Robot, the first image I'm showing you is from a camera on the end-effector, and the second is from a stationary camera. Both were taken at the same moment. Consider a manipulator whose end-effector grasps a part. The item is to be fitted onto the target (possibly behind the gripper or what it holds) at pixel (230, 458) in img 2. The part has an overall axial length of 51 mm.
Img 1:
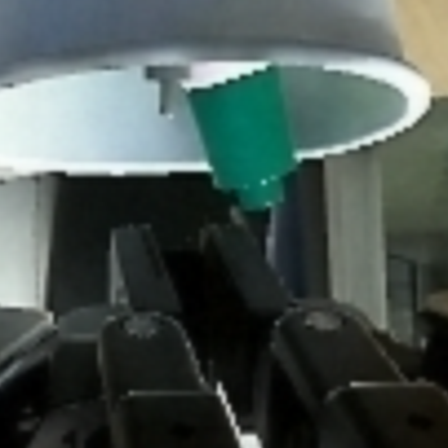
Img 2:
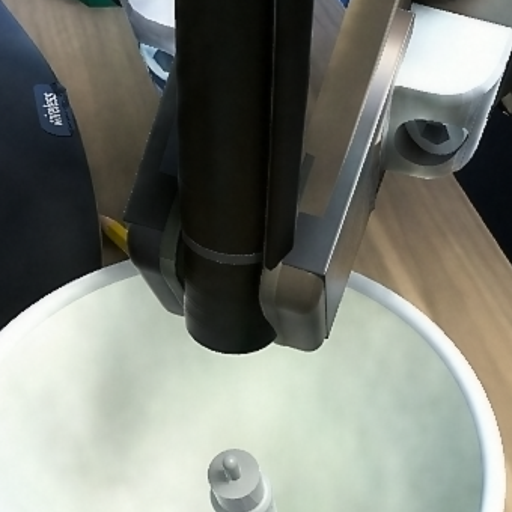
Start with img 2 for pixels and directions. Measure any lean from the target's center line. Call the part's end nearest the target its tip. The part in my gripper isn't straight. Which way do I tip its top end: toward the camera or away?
Toward the camera.
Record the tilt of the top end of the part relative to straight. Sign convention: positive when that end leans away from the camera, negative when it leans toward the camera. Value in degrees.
2.8°
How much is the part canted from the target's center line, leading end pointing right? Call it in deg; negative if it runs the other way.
-0.8
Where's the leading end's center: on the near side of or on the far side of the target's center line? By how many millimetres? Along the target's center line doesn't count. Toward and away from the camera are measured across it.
3 mm to the far side
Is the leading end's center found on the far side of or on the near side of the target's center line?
far side
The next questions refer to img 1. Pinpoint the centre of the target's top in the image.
(167, 116)
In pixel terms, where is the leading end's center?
(172, 256)
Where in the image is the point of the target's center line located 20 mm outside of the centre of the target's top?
(171, 223)
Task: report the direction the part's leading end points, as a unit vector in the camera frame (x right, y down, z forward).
[-0.03, -1.00, 0.07]
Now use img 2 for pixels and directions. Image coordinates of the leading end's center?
(233, 321)
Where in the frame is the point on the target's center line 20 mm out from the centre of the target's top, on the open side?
(229, 373)
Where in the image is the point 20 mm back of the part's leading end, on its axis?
(236, 171)
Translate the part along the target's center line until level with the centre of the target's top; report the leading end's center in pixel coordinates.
(232, 443)
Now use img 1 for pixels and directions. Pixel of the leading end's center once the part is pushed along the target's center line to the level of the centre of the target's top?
(166, 113)
